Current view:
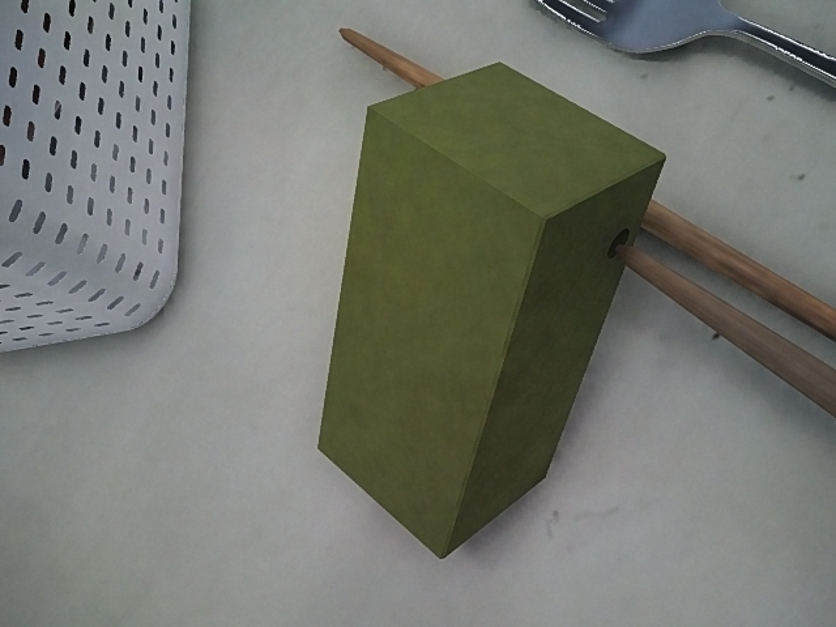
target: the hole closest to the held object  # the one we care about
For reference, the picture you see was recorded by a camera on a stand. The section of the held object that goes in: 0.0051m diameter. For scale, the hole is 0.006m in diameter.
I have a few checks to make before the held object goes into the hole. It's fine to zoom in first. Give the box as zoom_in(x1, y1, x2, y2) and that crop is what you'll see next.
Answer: zoom_in(600, 180, 790, 370)
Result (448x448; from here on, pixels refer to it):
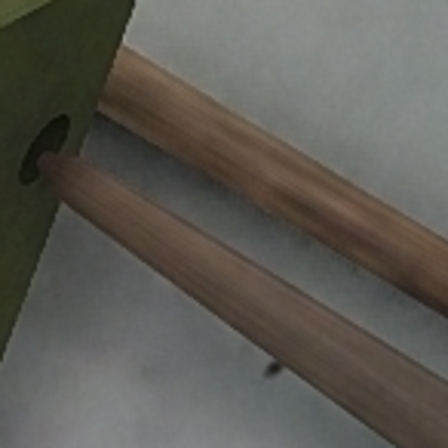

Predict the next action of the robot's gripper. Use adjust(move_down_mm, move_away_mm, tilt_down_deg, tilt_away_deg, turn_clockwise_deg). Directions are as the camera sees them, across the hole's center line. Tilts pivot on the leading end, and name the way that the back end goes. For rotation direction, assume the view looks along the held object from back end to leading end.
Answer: adjust(-0.7, -0.2, -1, 2, 0)
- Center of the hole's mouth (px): [44, 149]
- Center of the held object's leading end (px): [42, 158]
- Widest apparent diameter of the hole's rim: 82 px
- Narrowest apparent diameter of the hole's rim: 28 px
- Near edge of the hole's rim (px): [32, 142]
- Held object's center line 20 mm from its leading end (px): [260, 305]
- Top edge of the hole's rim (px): [67, 115]
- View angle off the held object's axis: 68 degrees
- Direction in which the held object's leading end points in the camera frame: [-0.68, -0.55, 0.49]

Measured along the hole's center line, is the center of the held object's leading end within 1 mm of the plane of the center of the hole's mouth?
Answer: Yes
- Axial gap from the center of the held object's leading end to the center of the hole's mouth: 0 mm
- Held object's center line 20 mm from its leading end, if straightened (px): [267, 301]
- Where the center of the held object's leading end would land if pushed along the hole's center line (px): [40, 157]
